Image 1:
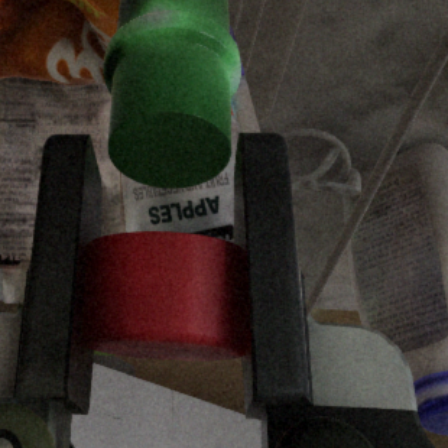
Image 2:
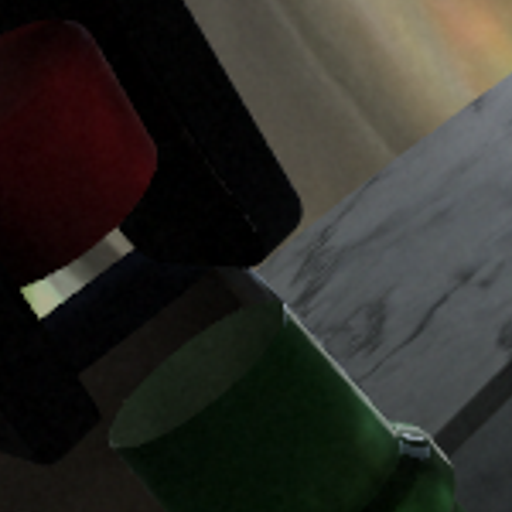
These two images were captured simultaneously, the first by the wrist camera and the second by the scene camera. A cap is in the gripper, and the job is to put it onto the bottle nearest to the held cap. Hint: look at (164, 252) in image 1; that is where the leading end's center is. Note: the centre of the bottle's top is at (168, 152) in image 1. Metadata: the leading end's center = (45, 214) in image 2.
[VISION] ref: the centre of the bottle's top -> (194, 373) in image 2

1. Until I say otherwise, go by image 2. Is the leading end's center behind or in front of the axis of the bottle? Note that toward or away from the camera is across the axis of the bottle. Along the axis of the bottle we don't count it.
behind

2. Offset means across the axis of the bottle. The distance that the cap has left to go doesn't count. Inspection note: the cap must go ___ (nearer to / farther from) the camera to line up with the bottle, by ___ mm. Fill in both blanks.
Nearer to, 2 mm

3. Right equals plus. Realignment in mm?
1 mm

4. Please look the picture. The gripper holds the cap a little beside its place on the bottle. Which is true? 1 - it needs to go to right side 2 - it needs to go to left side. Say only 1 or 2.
1

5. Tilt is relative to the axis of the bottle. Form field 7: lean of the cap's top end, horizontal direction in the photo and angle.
Right, 6°

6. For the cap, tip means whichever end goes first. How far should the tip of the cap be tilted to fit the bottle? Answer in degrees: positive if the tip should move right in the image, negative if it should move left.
+6°

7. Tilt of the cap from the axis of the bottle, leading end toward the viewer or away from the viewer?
away
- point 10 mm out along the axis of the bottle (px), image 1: (167, 201)
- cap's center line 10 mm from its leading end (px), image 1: (163, 321)
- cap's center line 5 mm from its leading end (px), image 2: (18, 173)
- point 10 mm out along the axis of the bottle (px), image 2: (128, 296)
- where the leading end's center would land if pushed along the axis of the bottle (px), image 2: (182, 375)
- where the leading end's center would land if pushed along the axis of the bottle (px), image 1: (168, 144)
